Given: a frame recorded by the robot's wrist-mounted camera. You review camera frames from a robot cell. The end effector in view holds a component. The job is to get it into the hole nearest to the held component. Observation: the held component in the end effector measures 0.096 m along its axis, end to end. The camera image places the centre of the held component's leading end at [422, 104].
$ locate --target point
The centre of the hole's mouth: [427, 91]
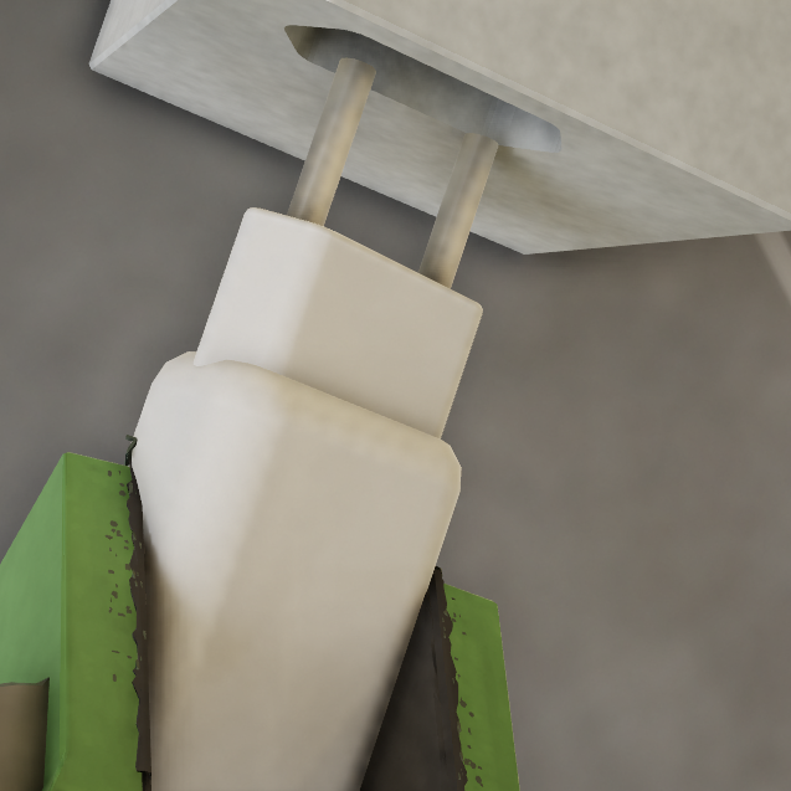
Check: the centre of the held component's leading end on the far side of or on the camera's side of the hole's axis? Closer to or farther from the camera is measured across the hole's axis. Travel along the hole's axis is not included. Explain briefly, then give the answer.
Leading end at [422, 104], hole at [427, 91]
Gap along the axis ≈ 0.4 mm
Pushed straight in, it lands at [423, 101]
Its miss has a component of 10.3 px away from the camera
Scale that way ≈ 2.96 px/mm
Offset = 10.3 / 2.96 = 3.5 mm
So: far side
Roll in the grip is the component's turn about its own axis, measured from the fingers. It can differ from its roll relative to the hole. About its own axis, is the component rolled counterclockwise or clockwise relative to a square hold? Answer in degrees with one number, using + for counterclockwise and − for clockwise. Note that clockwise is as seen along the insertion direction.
-15
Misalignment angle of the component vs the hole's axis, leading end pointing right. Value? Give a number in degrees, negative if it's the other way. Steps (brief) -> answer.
Leading end at [422, 104]
50 mm back along its center line: [266, 564]
If it were straight, that would be at [269, 565]
The difference has a component of 3.6 px left
At about 9.88 px/mm, that's 3.6 / 9.88 = 0.4 mm
Its rear end leans asin(0.4 / 50) = 0° that way
So: 0
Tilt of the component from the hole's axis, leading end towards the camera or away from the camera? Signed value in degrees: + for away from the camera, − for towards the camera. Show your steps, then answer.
If it were straight, the component would be seen about 73° from end-on
It's seen about 73° from end-on
Its rear end leans 73 - 73 = 0°
So: 0
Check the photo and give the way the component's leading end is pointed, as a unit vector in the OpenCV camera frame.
[0.32, -0.94, 0.06]
